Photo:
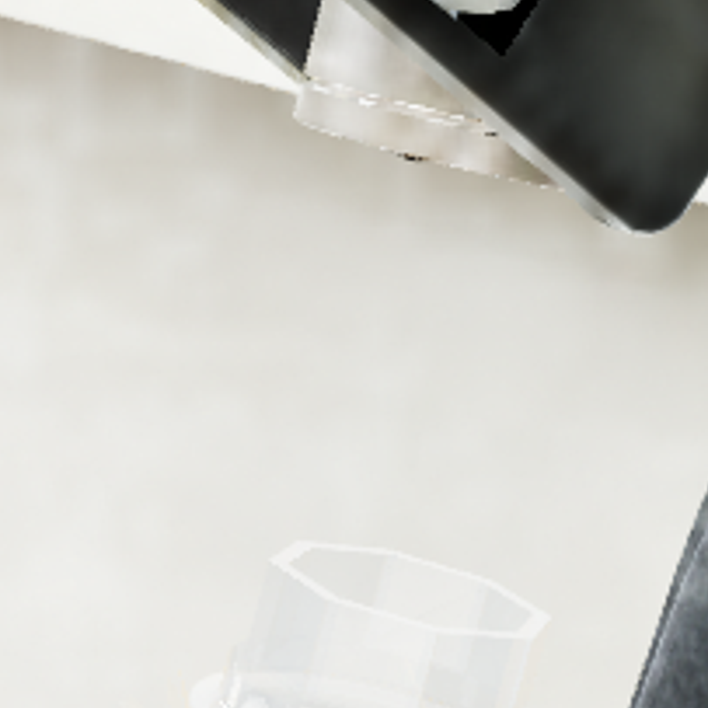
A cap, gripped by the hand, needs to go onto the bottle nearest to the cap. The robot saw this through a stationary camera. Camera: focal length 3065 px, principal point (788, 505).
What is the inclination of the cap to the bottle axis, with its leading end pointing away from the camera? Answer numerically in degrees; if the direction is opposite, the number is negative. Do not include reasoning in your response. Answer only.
-3

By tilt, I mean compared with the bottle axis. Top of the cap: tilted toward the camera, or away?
Away

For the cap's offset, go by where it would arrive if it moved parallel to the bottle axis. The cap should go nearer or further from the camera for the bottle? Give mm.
Further, 3 mm.

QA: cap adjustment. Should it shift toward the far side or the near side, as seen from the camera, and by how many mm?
Far side, 3 mm

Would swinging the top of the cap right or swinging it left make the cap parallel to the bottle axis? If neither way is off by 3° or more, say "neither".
neither

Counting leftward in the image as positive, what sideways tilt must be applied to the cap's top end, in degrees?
-2°

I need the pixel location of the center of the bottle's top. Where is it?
(412, 589)

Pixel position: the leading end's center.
(477, 161)

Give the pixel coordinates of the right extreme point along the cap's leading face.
(659, 204)

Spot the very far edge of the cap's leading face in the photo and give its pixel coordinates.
(481, 153)

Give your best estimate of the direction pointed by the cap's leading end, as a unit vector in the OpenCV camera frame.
[-0.23, 0.96, 0.14]

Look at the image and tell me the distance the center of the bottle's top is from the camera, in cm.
24.5 cm

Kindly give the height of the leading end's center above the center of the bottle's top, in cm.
3.4 cm

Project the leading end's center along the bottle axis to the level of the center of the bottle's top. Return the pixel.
(366, 585)

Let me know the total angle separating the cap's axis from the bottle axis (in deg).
4°
